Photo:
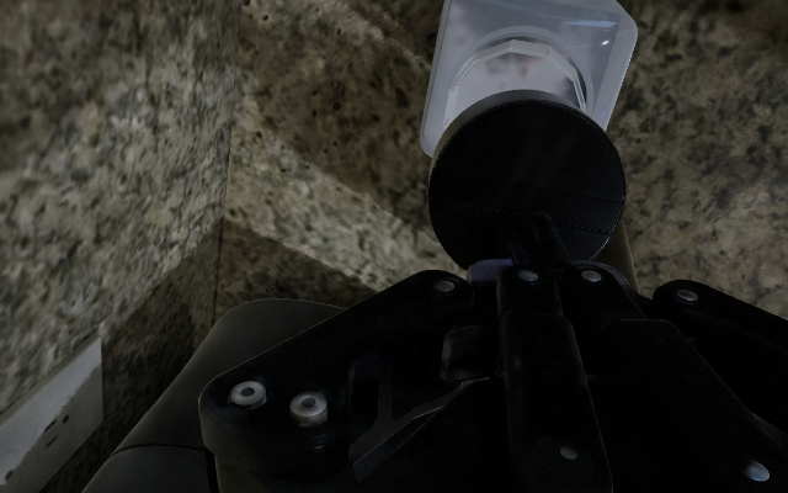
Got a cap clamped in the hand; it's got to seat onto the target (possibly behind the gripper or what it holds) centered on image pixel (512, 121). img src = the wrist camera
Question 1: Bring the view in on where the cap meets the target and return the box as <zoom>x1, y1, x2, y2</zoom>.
<zoom>340, 0, 720, 380</zoom>
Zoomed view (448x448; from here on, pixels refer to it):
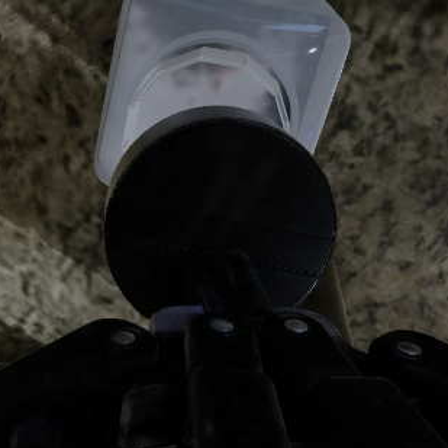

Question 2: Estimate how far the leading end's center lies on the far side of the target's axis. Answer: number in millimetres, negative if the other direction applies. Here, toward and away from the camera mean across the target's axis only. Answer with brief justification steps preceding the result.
Leading end at [208, 211], target at [203, 142]
Gap along the axis ≈ 28.8 mm
Pushed straight on, it lands at [214, 177]
Its miss has a component of 32.2 px to the far side
Scale that way ≈ 3.29 px/mm
Offset = 32.2 / 3.29 = 9.8 mm
=> 9.8

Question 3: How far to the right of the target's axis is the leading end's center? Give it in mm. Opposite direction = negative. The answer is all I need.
5.3

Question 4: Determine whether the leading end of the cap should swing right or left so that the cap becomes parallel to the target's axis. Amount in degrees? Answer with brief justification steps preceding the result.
Leading end at [208, 211]
20 mm back along its center line: [217, 235]
If it were straight, that would be at [203, 241]
The difference has a component of 12.7 px right
At about 4.23 px/mm, that's 12.7 / 4.23 = 3.0 mm
Its tail end leans asin(3.0 / 20) = 9° that way, so its leading end points left
=> right, 9 degrees

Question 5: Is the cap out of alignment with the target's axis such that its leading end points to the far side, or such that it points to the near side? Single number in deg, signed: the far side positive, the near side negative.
5

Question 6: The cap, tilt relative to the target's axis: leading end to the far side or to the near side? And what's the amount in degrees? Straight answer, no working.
far side, 5 degrees

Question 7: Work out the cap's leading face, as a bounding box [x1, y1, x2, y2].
[105, 105, 315, 306]

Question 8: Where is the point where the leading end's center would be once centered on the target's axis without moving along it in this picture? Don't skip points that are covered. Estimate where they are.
[195, 172]
